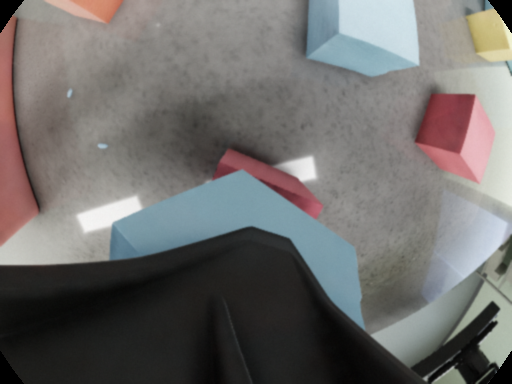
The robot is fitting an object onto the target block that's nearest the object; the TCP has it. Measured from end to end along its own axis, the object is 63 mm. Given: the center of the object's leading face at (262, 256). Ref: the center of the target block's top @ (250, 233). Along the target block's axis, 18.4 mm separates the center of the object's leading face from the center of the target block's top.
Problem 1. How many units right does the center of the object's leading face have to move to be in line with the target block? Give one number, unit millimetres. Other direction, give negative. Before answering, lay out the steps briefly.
Leading end at (262, 256), target block at (250, 233)
Gap along the axis ≈ 18.4 mm
Pushed straight on, it lands at (260, 236)
Its miss has a component of 8.7 px right
Scale that way ≈ 1.84 px/mm
Offset = 8.7 / 1.84 = 4.7 mm
Answer: -4.7

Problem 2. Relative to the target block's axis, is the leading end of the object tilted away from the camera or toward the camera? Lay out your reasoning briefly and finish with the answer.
Leading end at (262, 256)
10 mm back along its center line: (255, 268)
If it were straight, that would be at (264, 270)
The difference has a component of 1.9 px toward the camera
At about 1.73 px/mm, that's 1.9 / 1.73 = 1.1 mm
Its back end leans asin(1.1 / 10) = 6° that way, so its leading end points away from the camera
Answer: Away

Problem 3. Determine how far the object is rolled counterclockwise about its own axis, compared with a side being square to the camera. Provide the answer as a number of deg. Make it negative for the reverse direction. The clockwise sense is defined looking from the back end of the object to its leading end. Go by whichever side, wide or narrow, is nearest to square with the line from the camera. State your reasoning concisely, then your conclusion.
Across its leading end, its midline runs from (213, 220) to (312, 289)
Square to the camera, that would run from (211, 223) to (315, 286)
So it's rolled about 5° clockwise
Answer: -5

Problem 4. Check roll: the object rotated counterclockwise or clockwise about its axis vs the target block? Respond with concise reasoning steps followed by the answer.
Across its leading end, its midline runs from (213, 220) to (312, 289)
Matched to the target block, that would run from (211, 224) to (315, 286)
So it's rolled about 6° clockwise
Answer: Clockwise

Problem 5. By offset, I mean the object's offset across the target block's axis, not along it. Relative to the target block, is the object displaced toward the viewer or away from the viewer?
Away from the viewer
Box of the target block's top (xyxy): [183, 160, 324, 284]
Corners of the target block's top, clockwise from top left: (218, 160), (324, 205), (275, 284), (183, 254)
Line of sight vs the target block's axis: 30 degrees
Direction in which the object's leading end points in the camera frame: [0.34, -0.23, 0.91]
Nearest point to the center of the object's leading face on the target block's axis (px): (252, 252)
